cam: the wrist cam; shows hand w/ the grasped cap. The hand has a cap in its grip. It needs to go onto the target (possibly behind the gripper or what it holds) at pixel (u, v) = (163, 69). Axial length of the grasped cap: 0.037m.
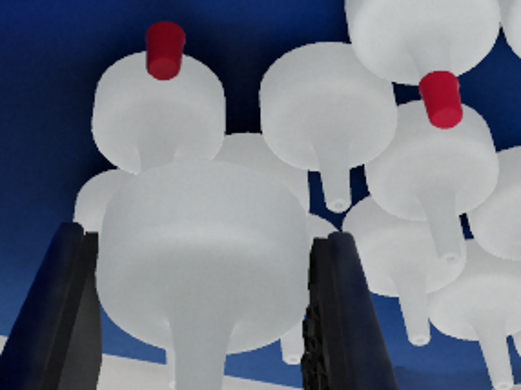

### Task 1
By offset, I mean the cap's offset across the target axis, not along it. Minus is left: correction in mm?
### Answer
-9 mm
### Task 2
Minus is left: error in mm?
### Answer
9 mm
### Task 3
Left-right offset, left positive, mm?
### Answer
-9 mm
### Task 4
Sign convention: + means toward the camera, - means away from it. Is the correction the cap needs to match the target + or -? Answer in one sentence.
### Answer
The correction is -.
